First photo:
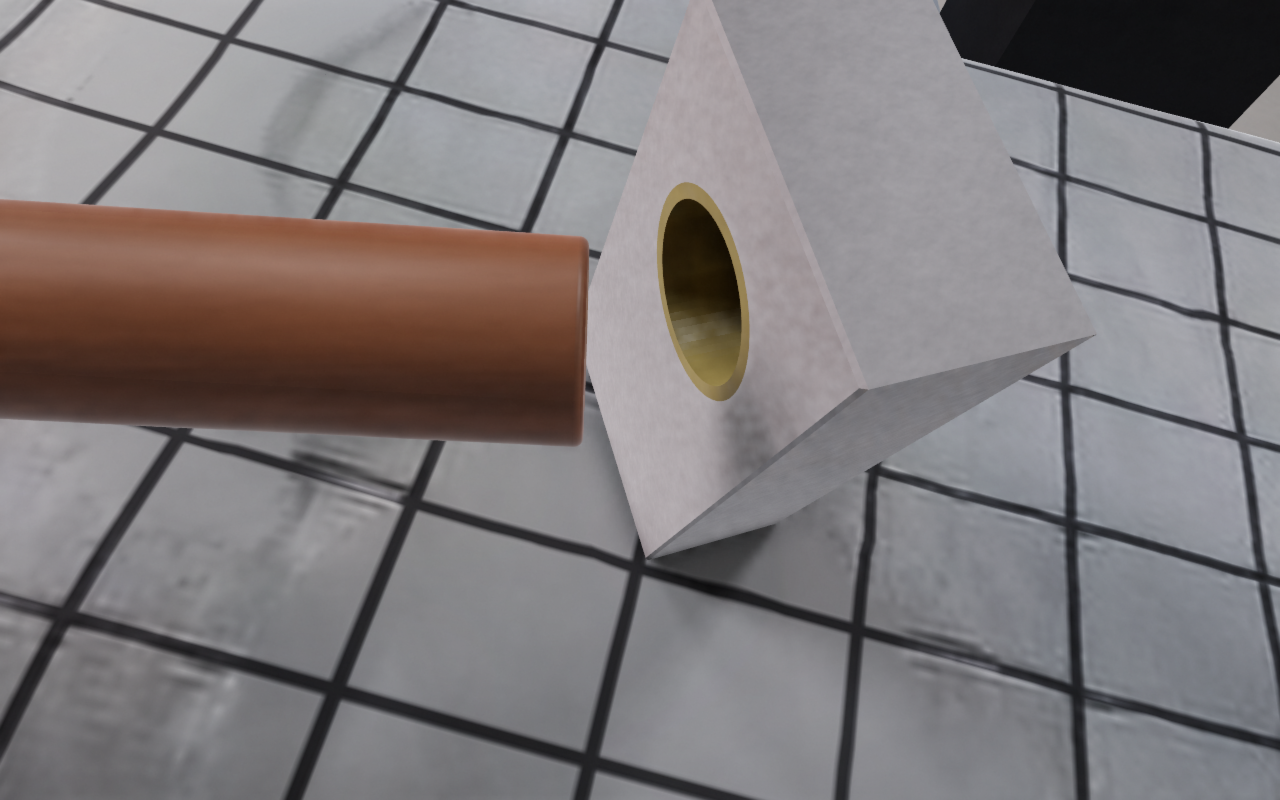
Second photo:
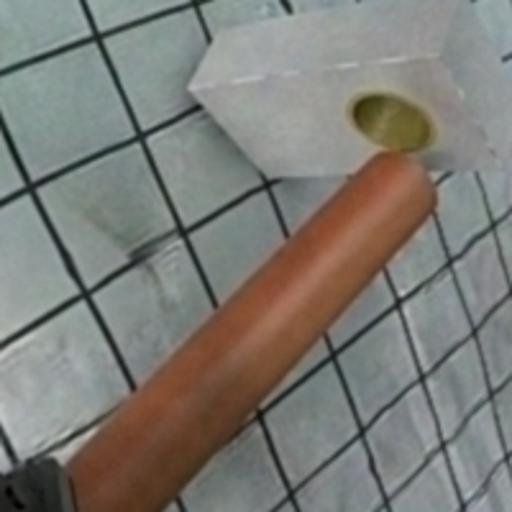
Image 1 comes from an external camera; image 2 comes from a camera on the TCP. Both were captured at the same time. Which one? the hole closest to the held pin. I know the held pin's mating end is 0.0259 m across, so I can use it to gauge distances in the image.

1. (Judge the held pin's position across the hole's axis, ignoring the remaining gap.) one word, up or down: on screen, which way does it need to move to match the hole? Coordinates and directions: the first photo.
up

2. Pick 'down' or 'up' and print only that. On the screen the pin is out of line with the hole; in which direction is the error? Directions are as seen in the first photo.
down

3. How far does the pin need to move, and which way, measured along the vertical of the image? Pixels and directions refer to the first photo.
3.5 mm toward the top

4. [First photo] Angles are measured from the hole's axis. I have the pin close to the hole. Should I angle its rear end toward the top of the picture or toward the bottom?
Bottom

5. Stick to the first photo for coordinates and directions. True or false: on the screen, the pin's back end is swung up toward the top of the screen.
True

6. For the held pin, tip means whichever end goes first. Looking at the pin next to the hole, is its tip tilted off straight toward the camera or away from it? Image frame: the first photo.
Its tip is tilted off toward the camera.

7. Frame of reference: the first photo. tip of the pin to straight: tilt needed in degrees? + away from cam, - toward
+15°

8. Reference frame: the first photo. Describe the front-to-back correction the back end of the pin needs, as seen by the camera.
Leaning toward the camera

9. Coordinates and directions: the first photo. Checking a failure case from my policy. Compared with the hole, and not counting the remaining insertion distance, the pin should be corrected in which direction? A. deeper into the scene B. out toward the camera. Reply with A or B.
A

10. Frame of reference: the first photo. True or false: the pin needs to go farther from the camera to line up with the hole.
True

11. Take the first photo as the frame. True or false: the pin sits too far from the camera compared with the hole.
False
